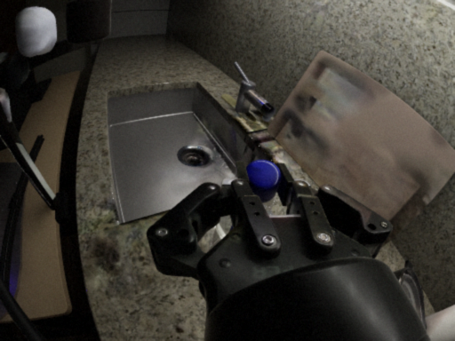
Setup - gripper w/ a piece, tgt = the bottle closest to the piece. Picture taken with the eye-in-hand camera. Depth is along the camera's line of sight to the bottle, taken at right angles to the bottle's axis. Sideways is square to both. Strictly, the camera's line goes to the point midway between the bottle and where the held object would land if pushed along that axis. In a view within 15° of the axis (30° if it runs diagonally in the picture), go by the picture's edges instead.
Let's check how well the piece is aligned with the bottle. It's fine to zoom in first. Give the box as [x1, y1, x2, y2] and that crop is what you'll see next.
[200, 150, 300, 250]
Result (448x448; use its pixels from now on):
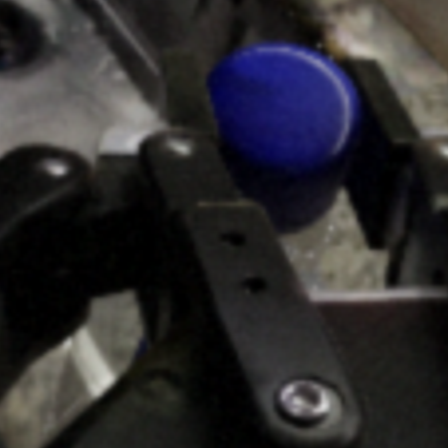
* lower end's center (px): (266, 168)
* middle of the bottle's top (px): (280, 211)
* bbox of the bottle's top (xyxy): [223, 164, 335, 261]
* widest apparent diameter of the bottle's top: 118 px
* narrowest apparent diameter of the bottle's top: 88 px
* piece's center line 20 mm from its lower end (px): (281, 110)
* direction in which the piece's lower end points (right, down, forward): [0.00, 0.59, 0.81]
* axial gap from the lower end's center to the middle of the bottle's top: 0.0131 m
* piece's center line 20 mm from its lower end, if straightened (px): (299, 100)
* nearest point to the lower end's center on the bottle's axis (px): (301, 173)
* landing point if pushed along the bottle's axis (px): (246, 207)
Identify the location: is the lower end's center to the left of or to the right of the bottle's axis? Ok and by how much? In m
left, 0.0067 m
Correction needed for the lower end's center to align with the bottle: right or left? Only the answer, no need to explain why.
right
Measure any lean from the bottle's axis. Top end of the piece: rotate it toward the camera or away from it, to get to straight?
Away
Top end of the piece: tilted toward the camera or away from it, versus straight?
Toward
